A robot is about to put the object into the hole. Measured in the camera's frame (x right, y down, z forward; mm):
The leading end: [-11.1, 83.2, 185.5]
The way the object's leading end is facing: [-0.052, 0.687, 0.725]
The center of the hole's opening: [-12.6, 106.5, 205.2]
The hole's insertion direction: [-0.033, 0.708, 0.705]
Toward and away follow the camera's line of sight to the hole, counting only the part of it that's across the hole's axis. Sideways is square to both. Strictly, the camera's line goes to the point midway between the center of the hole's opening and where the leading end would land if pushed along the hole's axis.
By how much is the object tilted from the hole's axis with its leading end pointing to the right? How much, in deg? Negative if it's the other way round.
-1
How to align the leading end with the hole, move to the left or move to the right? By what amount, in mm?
0.7 mm left
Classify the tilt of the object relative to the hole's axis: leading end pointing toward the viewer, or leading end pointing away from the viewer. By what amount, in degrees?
2 degrees away
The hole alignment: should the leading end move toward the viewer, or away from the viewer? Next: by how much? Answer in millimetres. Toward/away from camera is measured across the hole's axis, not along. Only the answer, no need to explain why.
2.4 mm toward
